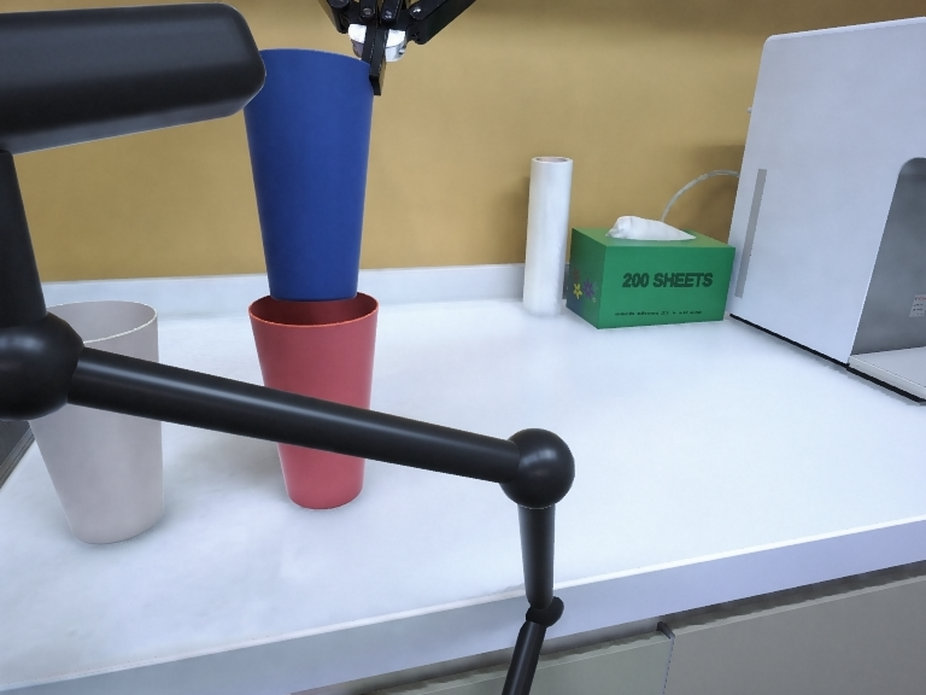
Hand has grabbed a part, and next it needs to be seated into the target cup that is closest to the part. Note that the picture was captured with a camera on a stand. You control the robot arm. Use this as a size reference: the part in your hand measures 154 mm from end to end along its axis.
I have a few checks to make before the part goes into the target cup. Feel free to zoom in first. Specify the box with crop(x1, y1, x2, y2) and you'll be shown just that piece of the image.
crop(130, 0, 530, 400)
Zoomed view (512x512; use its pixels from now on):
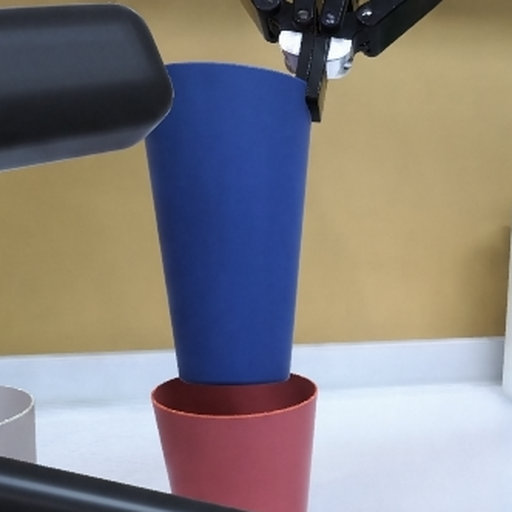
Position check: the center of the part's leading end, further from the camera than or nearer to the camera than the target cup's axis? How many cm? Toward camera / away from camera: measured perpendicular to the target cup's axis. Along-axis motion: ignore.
Unclear from this view: somewhere between 0.60 cm nearer and 0.70 cm further. A closer look or another angle would help.
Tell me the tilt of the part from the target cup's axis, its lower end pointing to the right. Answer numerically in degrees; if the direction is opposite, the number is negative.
-1.7
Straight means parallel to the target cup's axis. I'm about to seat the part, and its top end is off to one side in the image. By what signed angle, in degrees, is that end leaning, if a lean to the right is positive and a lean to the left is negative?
1.7°
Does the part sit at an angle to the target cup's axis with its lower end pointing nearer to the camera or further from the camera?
nearer
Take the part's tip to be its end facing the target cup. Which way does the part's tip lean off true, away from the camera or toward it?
Toward
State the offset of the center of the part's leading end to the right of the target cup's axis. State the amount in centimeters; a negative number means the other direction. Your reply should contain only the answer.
0.00
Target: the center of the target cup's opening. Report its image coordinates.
(236, 391)
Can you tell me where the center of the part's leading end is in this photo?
(235, 380)
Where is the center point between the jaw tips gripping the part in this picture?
(307, 108)
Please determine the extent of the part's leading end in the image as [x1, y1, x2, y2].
[180, 376, 289, 385]
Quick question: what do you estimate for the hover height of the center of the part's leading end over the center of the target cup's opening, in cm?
0.58
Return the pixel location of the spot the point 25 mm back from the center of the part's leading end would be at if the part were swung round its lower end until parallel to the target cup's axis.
(232, 336)
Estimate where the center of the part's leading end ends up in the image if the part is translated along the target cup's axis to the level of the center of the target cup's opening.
(236, 390)
